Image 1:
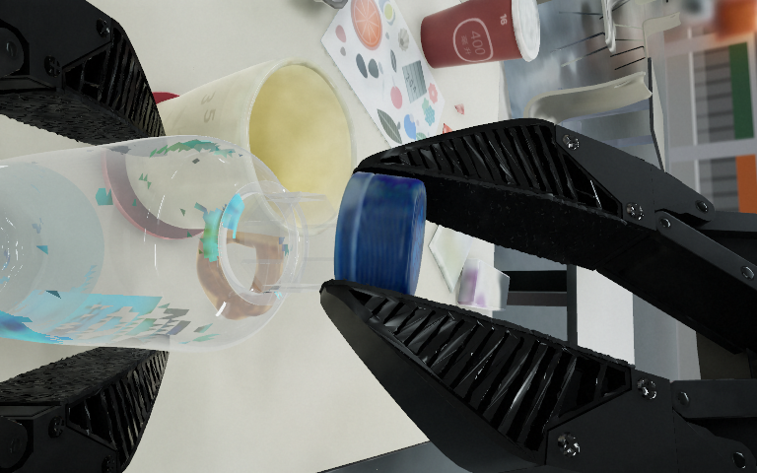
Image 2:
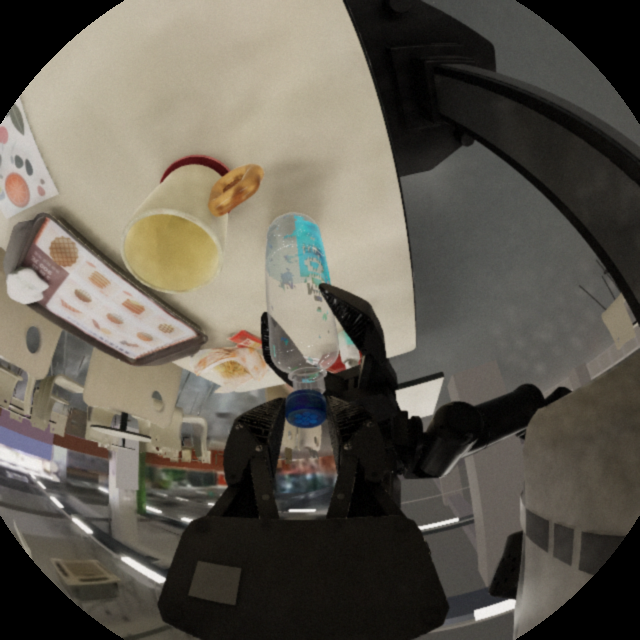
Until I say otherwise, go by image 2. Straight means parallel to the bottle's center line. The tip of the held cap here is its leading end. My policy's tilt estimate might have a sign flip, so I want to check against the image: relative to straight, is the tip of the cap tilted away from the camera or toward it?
The tip is tilted away from the camera.
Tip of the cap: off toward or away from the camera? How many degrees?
Away, 23°
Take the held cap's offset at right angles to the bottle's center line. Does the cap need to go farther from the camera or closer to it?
Farther from the camera, by 3.4 mm.
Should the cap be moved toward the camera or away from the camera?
away from the camera
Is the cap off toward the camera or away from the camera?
toward the camera
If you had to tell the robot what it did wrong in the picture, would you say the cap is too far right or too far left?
I'd say it's too far left.
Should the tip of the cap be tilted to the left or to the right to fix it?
The tip should be tilted to the left.
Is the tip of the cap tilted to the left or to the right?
The tip is tilted to the right.
